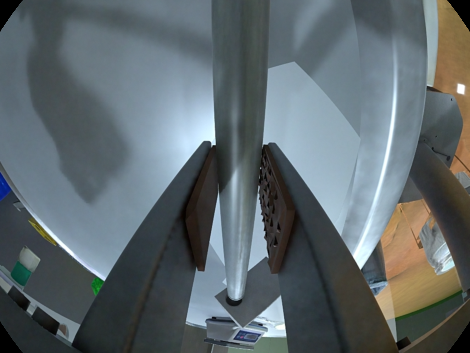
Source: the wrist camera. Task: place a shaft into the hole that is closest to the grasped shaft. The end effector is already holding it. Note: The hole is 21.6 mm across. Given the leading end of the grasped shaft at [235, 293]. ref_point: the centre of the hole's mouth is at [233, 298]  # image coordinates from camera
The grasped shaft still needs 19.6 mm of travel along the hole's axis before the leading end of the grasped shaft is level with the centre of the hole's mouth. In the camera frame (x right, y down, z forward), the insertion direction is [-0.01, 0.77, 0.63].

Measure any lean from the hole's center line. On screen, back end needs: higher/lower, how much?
Lower, 2°
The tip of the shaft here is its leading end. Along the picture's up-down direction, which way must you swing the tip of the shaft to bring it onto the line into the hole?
Upward
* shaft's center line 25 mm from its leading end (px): [236, 286]
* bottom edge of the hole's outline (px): [233, 306]
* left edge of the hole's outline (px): [225, 298]
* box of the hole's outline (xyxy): [225, 290, 242, 306]
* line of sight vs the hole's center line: 14°
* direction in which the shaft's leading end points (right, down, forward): [0.00, 0.79, 0.61]
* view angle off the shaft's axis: 17°
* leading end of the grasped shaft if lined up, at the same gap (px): [233, 294]
